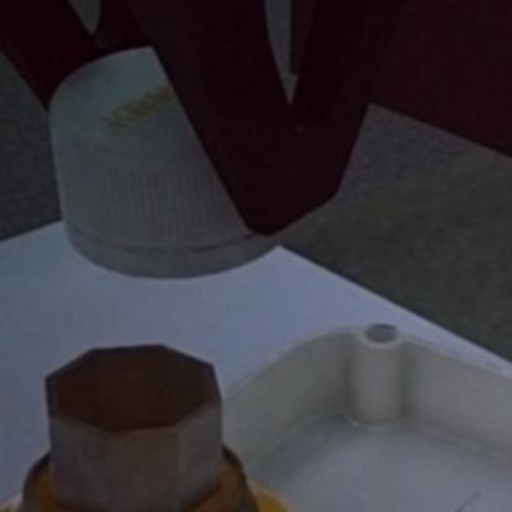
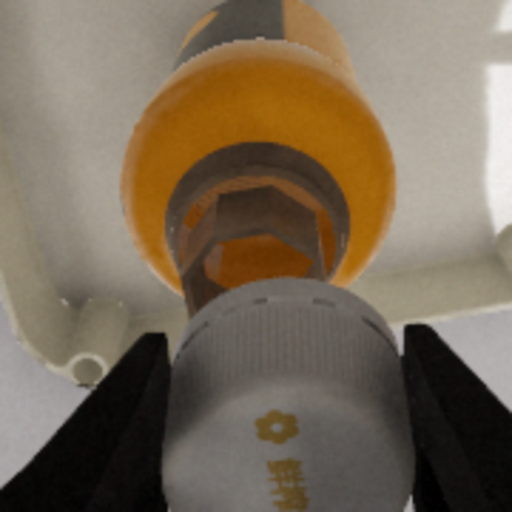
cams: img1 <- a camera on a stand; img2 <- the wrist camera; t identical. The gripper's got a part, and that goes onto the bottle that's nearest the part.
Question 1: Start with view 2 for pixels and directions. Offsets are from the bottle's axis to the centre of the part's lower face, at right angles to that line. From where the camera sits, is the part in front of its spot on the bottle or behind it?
in front
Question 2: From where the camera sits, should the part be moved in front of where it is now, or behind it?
behind
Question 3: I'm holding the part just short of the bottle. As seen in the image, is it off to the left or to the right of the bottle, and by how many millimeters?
To the right, 5 mm
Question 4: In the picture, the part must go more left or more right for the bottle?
More left
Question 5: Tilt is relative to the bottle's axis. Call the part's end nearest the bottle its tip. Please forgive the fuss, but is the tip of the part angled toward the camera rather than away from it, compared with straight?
Yes
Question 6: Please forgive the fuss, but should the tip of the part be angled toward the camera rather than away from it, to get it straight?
No
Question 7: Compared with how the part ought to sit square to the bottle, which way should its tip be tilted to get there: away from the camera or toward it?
Away from the camera
